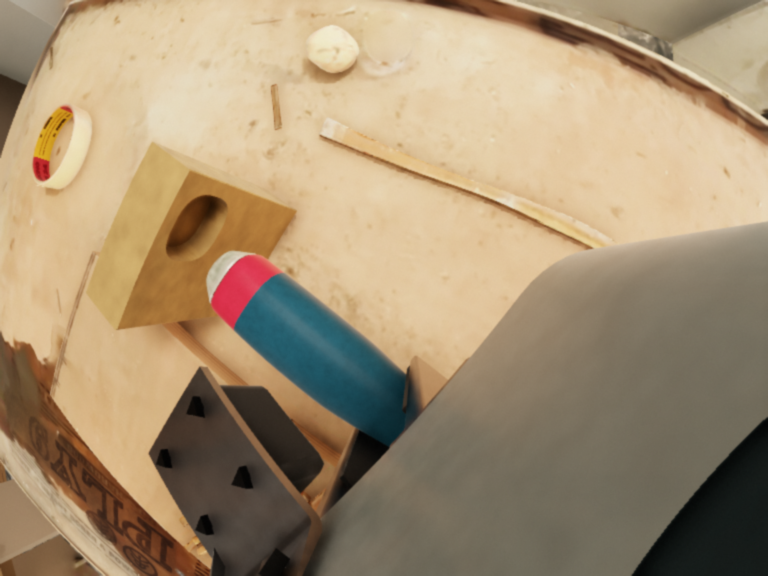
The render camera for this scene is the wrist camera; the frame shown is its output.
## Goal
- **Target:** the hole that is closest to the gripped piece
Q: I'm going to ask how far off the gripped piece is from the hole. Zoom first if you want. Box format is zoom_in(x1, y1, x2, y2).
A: zoom_in(100, 120, 480, 500)
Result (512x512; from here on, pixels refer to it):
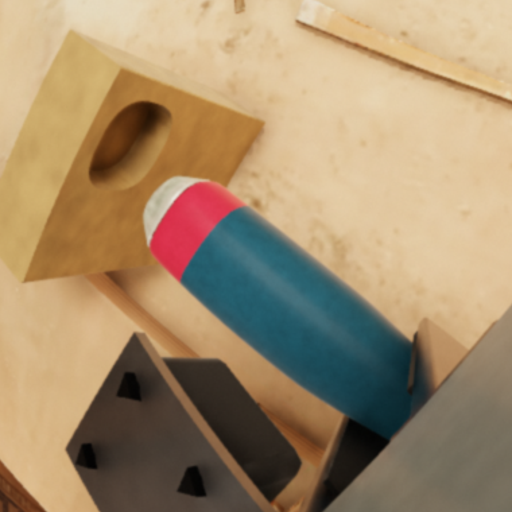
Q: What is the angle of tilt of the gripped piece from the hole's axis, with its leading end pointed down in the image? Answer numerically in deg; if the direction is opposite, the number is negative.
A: -2
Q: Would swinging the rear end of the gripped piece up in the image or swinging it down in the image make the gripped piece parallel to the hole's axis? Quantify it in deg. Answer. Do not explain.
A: up, 2 deg
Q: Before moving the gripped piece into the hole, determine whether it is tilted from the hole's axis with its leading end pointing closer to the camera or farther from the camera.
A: closer
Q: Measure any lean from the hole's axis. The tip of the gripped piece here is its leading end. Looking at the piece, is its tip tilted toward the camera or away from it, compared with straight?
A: toward
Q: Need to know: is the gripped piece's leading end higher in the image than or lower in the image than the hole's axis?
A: lower
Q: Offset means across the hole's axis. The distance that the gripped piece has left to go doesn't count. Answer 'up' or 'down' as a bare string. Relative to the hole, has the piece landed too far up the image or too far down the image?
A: down
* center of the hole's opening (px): (132, 147)
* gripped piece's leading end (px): (161, 196)
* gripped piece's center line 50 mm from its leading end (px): (277, 297)
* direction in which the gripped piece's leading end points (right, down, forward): [-0.78, -0.62, 0.02]
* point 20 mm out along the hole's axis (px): (169, 178)
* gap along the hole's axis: 21 mm
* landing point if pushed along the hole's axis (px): (122, 163)
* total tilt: 9 deg
